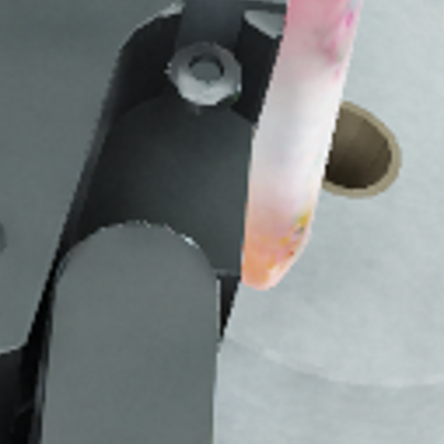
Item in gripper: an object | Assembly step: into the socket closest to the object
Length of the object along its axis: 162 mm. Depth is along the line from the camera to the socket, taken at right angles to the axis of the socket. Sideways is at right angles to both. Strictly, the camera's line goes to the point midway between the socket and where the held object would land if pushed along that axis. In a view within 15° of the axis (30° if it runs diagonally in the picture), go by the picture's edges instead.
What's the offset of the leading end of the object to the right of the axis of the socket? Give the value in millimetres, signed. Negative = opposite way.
-1.3
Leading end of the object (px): [258, 272]
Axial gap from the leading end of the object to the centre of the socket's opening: 4.8 mm
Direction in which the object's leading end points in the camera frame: [-0.19, 0.85, 0.49]
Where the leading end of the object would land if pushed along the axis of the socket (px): [242, 301]
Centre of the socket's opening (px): [344, 147]
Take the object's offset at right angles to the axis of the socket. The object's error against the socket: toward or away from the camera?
Toward
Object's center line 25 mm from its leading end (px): [304, 57]
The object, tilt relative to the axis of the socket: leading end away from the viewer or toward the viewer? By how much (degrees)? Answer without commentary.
Toward, 6 deg
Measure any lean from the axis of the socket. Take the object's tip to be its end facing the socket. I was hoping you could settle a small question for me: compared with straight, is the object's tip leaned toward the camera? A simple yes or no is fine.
Yes
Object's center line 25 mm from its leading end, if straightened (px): [352, 102]
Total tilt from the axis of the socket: 14 deg
